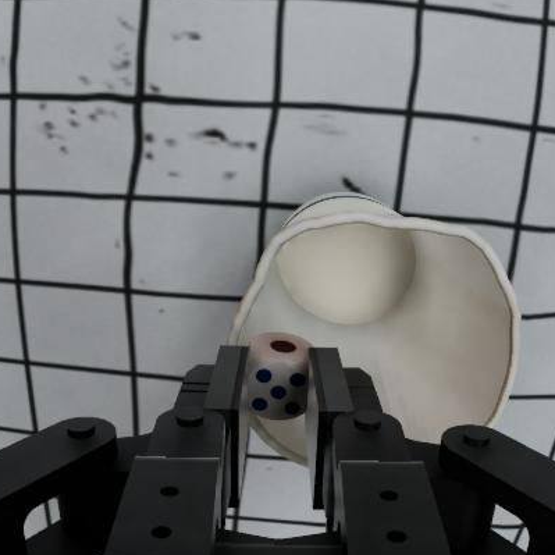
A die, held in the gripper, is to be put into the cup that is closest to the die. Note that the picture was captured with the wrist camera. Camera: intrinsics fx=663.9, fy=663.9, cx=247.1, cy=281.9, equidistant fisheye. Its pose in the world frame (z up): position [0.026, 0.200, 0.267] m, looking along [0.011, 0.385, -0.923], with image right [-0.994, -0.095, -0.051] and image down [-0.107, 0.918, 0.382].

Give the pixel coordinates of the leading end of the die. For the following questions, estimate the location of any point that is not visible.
[278, 359]
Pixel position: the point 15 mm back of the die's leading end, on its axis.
[278, 390]
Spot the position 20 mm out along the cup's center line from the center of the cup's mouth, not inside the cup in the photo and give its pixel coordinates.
[394, 396]
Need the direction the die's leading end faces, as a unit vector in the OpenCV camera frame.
[0.05, -0.37, 0.93]
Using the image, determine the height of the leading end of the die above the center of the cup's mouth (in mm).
1.0 mm
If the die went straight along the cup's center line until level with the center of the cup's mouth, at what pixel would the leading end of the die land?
[278, 357]
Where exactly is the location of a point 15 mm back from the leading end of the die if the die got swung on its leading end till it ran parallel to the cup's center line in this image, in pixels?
[278, 391]
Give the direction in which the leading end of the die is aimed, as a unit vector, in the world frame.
[0.00, 0.01, -1.00]
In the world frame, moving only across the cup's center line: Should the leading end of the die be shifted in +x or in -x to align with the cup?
-x
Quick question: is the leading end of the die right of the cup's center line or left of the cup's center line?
Left
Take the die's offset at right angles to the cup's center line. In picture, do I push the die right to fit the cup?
Yes
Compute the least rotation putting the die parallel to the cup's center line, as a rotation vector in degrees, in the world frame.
[-1, 0, 0]
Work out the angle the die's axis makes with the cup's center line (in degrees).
1°
